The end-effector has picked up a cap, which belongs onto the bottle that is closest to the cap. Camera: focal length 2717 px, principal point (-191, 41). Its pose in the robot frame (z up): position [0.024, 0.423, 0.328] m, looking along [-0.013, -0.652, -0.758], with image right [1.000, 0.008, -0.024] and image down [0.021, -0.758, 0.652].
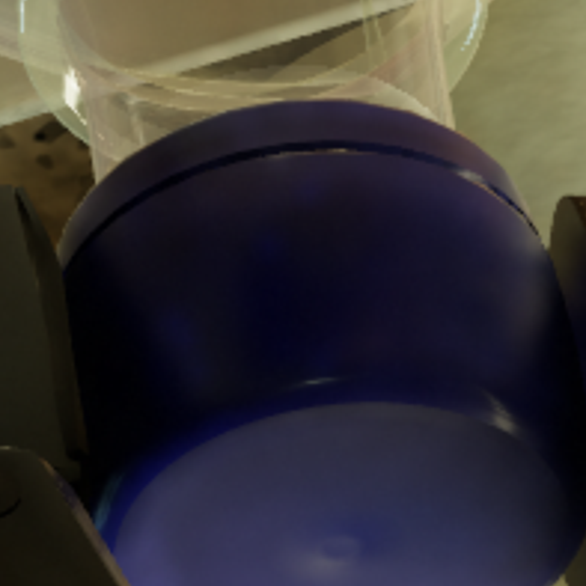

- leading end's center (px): (288, 262)
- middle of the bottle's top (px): (280, 202)
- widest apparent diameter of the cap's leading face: 486 px
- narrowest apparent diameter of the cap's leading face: 321 px
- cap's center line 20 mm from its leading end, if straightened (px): (327, 515)
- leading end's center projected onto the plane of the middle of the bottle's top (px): (280, 210)
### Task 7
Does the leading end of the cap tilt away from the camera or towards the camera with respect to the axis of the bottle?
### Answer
towards
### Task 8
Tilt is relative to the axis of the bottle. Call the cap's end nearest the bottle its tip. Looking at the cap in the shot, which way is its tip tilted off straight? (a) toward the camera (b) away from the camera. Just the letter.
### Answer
a
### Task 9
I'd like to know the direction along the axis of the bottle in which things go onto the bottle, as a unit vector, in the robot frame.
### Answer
[0.00, 0.00, -1.00]
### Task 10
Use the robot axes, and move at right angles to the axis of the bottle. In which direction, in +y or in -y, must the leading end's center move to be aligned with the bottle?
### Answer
+y
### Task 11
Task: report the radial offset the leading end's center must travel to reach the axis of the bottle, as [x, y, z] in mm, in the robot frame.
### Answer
[-0.1, 0.7, 0.0]
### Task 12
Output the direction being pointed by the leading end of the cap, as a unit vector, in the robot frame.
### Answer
[-0.03, 0.04, -1.00]
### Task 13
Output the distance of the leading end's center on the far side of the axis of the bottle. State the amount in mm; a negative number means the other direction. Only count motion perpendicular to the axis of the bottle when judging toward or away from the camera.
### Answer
+0.7
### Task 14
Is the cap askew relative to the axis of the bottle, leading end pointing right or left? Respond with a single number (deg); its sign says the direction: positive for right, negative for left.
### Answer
-1
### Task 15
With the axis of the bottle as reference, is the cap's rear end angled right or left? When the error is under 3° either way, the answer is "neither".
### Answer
neither
